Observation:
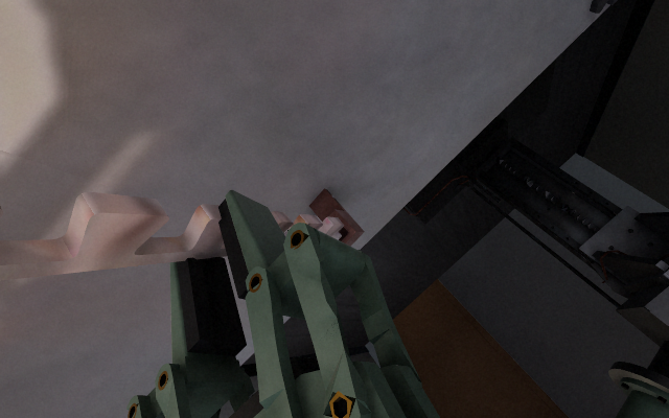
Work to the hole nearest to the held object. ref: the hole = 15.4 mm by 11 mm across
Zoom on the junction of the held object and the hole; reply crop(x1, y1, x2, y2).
crop(280, 180, 390, 290)
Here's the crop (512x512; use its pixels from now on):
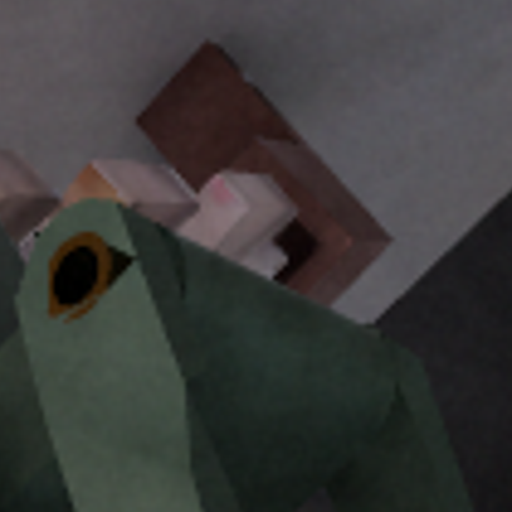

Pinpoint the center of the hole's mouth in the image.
(278, 252)

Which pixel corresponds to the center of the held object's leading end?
(256, 264)

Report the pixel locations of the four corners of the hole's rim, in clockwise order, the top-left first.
(285, 207), (321, 245), (271, 298), (236, 260)

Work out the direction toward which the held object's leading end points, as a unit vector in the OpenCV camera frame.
[0.36, 0.06, 0.93]

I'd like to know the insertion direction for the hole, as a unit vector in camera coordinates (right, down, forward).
[0.36, 0.06, 0.93]

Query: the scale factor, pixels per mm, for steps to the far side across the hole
4.6

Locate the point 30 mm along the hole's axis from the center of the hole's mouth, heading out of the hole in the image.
(223, 254)

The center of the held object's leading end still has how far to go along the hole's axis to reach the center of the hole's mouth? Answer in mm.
Unclear at this size: roughly 0 to 31 mm. A closer look would help.

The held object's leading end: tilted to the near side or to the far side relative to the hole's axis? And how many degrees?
Hard to tell from this view: somewhere between 41 degrees to the near side and 11 degrees to the far side. I'd look again from closer, or from another side.

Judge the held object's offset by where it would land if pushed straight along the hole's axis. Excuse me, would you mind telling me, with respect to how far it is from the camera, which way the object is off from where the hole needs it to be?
Too far from the camera

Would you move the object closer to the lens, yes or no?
Yes

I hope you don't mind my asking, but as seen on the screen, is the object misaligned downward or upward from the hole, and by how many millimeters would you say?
Downward, 2.2 mm

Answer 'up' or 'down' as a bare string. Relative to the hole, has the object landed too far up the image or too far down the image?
down

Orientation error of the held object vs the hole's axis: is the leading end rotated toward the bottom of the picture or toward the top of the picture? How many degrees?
Can't tell exactly from this view: probably between 28 degrees up and 24 degrees down. I'd look again from closer, or from another side.

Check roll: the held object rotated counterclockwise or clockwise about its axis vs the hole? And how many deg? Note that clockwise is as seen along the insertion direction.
clockwise, 2 degrees
